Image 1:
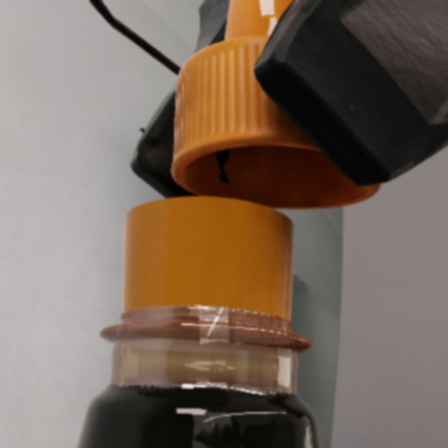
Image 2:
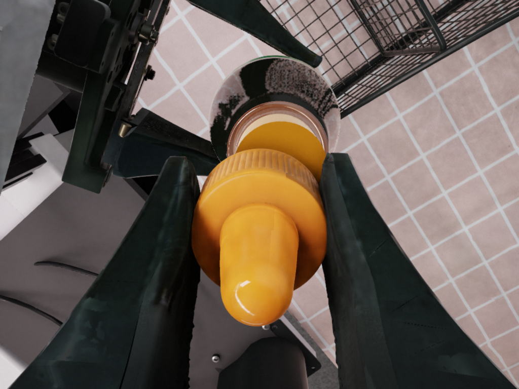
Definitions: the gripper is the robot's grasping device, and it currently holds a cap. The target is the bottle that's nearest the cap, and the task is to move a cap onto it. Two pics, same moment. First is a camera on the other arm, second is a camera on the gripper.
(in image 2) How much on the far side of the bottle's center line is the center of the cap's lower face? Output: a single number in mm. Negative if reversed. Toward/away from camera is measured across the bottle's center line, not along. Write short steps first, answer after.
Image 2: leading end at [260, 209], bottle at [280, 168]
Image 1: leading end at [276, 180], bottle at [209, 222]
Let g be the gap along the axis, d the offset away from image 2's camera, and s the offset to the right in image 2
s ≈ -5.4 mm
In image 2 it looks 9.7 mm out along the axis: 0.26 g + 0.96 d + 0.09 s = 9.7
In image 1 it looks 7.9 mm out along the axis: 0.96 g - 0.15 d - 0.26 s = 7.9
Solving: g = 8.1 mm, d = 8.4 mm
=> 8.4
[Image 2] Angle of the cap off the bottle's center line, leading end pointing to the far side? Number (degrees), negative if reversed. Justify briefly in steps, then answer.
Leading end at [260, 209]
30 mm back along its center line: [257, 260]
If it were straight, that would be at [258, 264]
The difference has a component of 3.5 px to the near side
At about 4.77 px/mm, that's 3.5 / 4.77 = 0.7 mm
Its back end leans asin(0.7 / 30) = 1° that way, so its leading end points to the far side
=> 1
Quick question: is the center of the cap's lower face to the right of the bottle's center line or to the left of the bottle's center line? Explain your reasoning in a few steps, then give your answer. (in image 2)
Leading end at [260, 209], bottle at [280, 168]
Gap along the axis ≈ 8.2 mm
Pushed straight on, it lands at [261, 198]
Its miss has a component of 19.8 px left
Scale that way ≈ 3.68 px/mm
Offset = 19.8 / 3.68 = 5.4 mm
=> Left
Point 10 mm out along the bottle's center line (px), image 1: [210, 167]
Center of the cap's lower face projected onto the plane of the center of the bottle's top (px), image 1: [276, 226]
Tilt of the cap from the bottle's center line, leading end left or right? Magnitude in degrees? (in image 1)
Right, 1°
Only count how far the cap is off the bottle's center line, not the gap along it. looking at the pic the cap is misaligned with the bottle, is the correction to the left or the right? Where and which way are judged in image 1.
to the left
